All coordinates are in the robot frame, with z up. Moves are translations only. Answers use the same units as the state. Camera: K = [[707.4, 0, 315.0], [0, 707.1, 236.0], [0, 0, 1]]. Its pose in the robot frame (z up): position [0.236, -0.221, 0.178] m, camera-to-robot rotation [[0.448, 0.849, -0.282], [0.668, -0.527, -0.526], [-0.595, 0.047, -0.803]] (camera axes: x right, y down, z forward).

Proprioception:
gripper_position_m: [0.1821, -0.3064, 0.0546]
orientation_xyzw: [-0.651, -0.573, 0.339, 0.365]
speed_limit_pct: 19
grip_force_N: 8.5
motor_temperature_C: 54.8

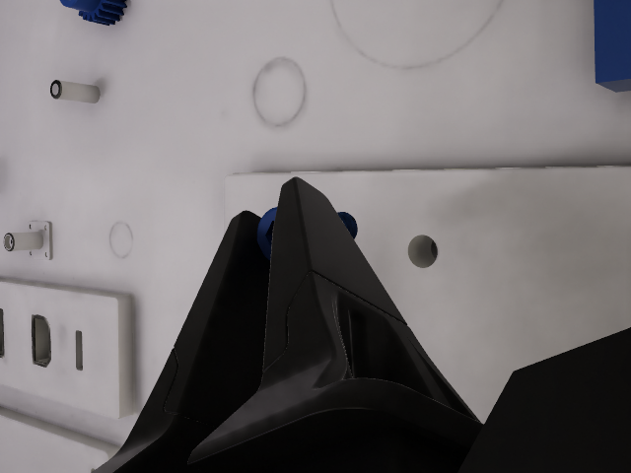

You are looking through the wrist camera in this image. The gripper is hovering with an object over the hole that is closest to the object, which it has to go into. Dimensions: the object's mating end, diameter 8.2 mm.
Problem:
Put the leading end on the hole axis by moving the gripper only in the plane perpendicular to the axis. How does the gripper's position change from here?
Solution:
[0.0100, 0.0017, 0.0000]
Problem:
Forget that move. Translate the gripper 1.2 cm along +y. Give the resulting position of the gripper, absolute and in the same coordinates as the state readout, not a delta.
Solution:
[0.1821, -0.2944, 0.0546]
